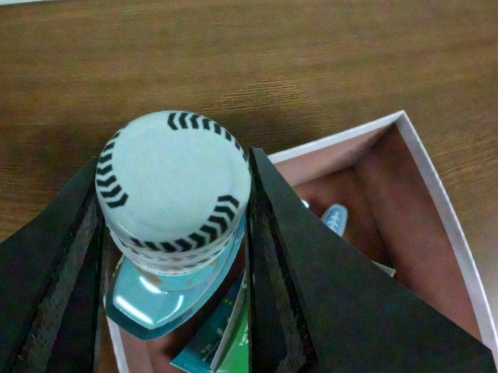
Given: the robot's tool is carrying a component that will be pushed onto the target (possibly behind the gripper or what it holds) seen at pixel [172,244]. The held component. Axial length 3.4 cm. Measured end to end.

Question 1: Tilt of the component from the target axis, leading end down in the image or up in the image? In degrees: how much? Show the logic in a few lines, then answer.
Leading end at (171, 219)
30 mm back along its center line: (172, 180)
If it were straight, that would be at (162, 193)
The difference has a component of 13.8 px up in the image
At about 4.67 px/mm, that's 13.8 / 4.67 = 3.0 mm
Its tail end leans asin(3.0 / 30) = 6° that way, so its leading end points down in the image
=> 6 deg down
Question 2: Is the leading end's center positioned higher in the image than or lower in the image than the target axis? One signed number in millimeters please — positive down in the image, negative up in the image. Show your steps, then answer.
Leading end at (171, 219), target at (172, 244)
Gap along the axis ≈ 5.9 mm
Pushed straight on, it lands at (172, 222)
Its miss has a component of 21.5 px up in the image
Scale that way ≈ 3.34 px/mm
Offset = 21.5 / 3.34 = 6.4 mm
=> -6.4
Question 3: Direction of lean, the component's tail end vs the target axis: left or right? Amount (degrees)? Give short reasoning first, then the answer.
Leading end at (171, 219)
30 mm back along its center line: (172, 180)
If it were straight, that would be at (162, 193)
The difference has a component of 10.3 px right
At about 4.97 px/mm, that's 10.3 / 4.97 = 2.1 mm
Its tail end leans asin(2.1 / 30) = 4° that way, so its leading end points left
=> 4 deg right
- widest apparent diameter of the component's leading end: 119 px
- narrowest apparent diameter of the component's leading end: 109 px
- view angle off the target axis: 7 deg
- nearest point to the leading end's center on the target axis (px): (170, 241)
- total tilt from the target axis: 7 deg
